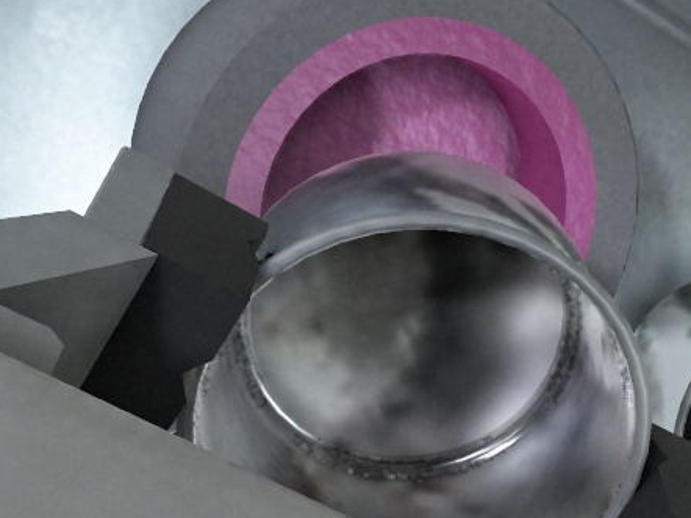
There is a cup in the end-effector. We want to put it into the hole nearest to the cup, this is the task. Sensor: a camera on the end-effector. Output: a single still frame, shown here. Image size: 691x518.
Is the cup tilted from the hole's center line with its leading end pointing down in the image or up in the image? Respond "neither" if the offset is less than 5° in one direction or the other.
up

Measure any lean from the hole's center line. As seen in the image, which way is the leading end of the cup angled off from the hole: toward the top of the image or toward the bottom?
top

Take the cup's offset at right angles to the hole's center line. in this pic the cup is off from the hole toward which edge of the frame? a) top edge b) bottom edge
b

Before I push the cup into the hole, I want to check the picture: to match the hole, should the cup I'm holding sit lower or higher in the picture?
higher

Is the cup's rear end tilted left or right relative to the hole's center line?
left

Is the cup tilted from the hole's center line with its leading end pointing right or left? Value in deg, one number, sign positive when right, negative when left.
17

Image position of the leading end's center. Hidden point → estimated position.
(407,317)

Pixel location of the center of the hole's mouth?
(420,215)

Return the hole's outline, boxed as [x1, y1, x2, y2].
[260, 53, 565, 369]

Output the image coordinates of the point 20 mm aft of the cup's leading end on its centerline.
(415,413)

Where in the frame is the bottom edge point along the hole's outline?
(421,369)

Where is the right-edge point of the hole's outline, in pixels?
(566,200)

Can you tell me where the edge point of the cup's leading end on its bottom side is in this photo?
(408,473)

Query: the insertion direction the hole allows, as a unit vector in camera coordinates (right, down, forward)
[-0.37, -0.18, 0.91]

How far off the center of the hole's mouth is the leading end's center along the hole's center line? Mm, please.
26.4 mm

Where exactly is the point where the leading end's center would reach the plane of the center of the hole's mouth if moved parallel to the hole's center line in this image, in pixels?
(338,252)
